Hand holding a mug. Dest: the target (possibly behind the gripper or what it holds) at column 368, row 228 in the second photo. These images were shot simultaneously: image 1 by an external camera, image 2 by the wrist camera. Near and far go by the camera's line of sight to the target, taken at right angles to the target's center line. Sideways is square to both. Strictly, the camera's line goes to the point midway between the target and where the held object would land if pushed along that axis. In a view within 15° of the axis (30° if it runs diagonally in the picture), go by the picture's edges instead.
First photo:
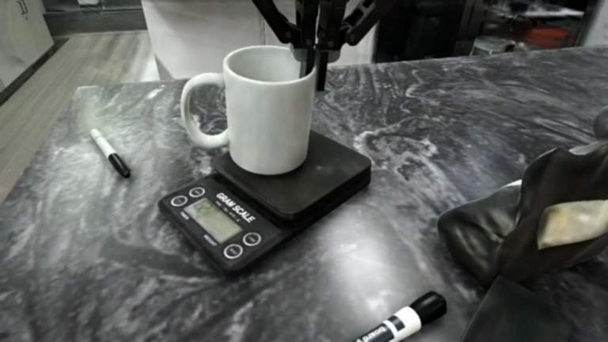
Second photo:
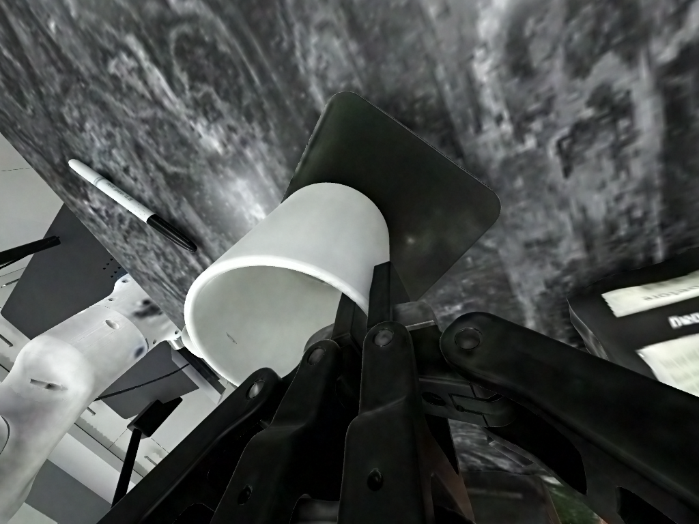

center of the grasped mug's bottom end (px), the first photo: (268, 151)
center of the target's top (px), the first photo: (292, 160)
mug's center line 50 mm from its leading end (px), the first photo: (269, 109)
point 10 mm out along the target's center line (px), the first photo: (292, 152)
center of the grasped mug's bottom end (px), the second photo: (331, 239)
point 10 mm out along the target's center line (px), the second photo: (366, 233)
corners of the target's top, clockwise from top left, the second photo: (335, 78), (514, 205), (390, 328), (260, 245)
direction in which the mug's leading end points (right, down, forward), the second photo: [0.13, -0.51, 0.85]
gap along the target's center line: 11.2 mm
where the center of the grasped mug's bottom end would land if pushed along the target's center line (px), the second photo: (335, 233)
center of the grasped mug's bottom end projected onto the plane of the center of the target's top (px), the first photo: (269, 160)
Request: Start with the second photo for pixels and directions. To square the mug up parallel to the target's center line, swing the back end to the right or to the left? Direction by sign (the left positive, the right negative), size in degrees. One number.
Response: 6
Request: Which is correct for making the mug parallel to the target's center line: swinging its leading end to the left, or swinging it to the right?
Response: right
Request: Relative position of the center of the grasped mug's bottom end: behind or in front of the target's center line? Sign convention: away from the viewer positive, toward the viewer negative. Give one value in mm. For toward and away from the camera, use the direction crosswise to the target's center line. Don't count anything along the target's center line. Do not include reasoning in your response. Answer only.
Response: 17.1
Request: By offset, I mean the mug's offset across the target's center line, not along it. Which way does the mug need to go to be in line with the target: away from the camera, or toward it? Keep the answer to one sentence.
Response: It needs to go toward the camera.
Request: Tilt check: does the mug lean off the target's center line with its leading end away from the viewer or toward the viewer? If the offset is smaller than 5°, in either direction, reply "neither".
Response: neither
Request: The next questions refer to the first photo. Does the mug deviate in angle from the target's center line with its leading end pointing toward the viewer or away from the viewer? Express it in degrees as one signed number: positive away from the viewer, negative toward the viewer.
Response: 5
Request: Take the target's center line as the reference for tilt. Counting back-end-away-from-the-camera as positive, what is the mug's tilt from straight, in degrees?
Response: -5 degrees
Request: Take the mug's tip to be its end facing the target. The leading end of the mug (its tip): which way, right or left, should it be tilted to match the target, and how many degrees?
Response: Right, 4°
